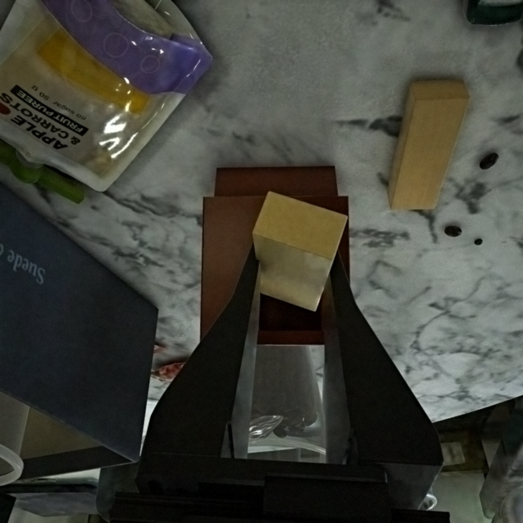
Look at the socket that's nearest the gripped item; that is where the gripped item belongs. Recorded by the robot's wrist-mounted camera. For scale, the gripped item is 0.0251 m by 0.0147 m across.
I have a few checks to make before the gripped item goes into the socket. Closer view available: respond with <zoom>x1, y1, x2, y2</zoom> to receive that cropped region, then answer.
<zoom>180, 210, 370, 400</zoom>
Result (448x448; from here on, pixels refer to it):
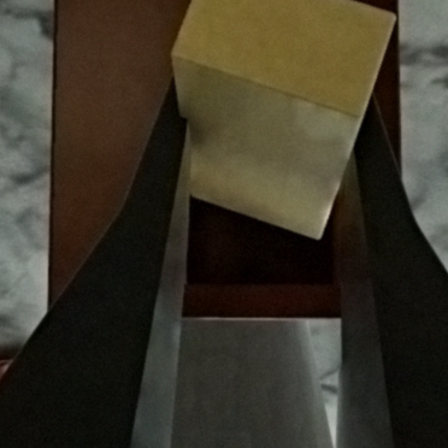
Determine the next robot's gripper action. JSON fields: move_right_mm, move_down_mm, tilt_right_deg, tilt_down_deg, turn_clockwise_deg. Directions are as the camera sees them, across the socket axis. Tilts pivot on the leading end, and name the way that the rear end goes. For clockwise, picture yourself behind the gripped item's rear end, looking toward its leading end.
{"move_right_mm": -0.9, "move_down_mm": 8.4, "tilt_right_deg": 0, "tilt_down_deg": 9, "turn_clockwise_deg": -19}
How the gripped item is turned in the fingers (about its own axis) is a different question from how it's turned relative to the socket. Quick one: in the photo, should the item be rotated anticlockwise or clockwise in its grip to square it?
It should be rotated anticlockwise in its grip.
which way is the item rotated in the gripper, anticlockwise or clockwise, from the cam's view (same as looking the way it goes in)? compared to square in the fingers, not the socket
clockwise
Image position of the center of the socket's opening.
[262, 229]
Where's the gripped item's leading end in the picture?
[267, 181]
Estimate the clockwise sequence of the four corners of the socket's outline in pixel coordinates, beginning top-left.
[180, 175], [343, 175], [345, 284], [179, 284]
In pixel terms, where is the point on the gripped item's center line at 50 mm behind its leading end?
[277, 95]
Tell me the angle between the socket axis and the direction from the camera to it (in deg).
3 degrees
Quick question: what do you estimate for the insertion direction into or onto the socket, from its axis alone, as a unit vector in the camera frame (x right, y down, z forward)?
[0.04, 0.15, 0.99]
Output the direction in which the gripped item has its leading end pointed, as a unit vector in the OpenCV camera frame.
[0.03, 0.30, 0.95]
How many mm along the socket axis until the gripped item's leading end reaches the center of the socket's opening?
Hard to tell when looking along the axis: about 0 to 19 mm. A side view would help.
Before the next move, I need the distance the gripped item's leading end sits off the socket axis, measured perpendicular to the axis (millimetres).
8 mm
